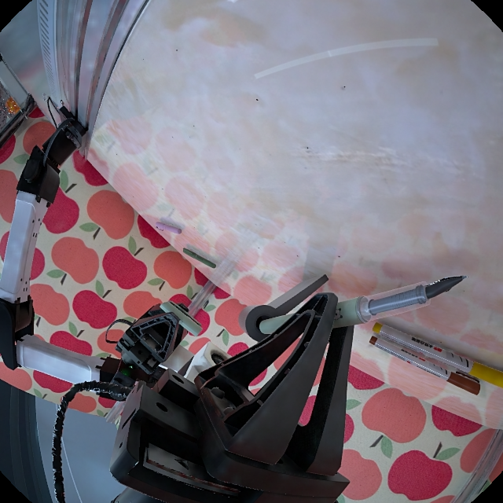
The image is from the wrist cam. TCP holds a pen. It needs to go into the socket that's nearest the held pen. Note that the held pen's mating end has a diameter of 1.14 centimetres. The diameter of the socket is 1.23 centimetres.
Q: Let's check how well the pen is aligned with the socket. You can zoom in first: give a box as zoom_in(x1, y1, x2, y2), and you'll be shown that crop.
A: zoom_in(220, 270, 320, 370)
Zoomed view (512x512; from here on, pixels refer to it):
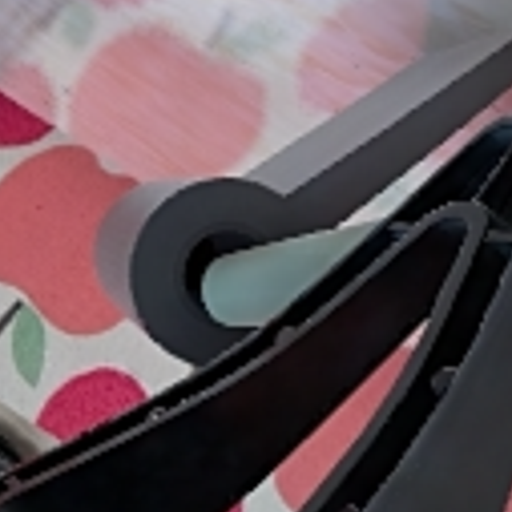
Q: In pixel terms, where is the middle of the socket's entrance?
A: (227, 274)
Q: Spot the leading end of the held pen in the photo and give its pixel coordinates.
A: (228, 291)
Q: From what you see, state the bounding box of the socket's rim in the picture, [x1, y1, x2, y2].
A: [183, 230, 271, 318]
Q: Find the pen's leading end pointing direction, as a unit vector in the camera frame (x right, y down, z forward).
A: [-0.49, 0.34, 0.80]
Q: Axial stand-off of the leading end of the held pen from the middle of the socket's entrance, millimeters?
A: Can't tell exactly when looking along the axis: probably 0 to 9 mm. A side view would help.
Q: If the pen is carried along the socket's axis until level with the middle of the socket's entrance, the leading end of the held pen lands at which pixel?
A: (224, 289)
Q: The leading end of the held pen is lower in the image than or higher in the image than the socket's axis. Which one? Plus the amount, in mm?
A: 2 mm lower
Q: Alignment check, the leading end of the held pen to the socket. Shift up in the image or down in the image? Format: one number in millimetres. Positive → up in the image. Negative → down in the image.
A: 2
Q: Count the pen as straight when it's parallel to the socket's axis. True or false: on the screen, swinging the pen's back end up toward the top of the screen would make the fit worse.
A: True
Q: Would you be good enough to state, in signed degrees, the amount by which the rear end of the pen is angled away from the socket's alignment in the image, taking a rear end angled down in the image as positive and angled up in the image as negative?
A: -8°
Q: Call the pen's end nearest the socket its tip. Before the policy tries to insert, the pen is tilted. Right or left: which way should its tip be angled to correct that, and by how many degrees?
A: Right, 21 degrees
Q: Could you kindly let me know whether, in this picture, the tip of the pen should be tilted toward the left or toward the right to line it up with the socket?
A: The tip should be tilted toward the right.
